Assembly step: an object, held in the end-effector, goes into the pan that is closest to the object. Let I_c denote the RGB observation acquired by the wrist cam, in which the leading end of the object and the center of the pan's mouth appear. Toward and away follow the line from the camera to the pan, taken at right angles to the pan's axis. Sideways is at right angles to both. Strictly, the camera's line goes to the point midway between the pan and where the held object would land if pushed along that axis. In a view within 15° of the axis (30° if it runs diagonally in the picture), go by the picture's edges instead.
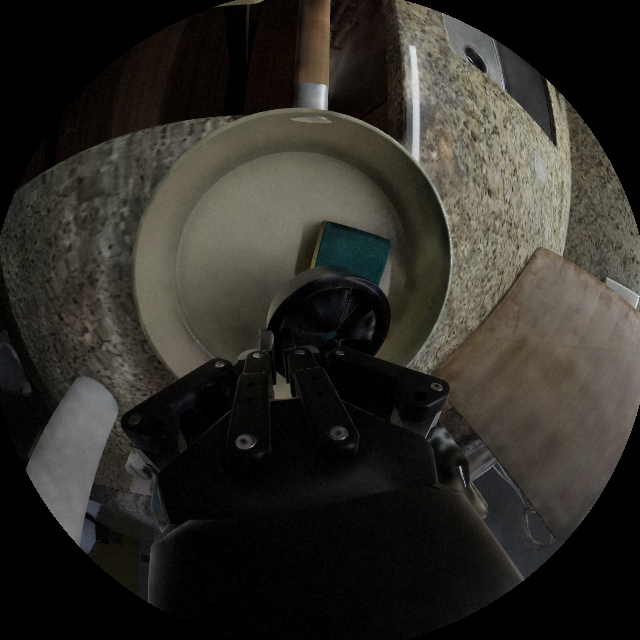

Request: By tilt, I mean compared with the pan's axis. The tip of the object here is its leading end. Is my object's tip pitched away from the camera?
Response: No.
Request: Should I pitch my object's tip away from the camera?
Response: Yes.
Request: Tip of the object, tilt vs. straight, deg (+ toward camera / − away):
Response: 2.5°
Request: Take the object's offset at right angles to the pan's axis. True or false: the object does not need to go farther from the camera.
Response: True
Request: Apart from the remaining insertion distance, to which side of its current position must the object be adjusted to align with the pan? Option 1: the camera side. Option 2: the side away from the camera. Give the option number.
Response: 1
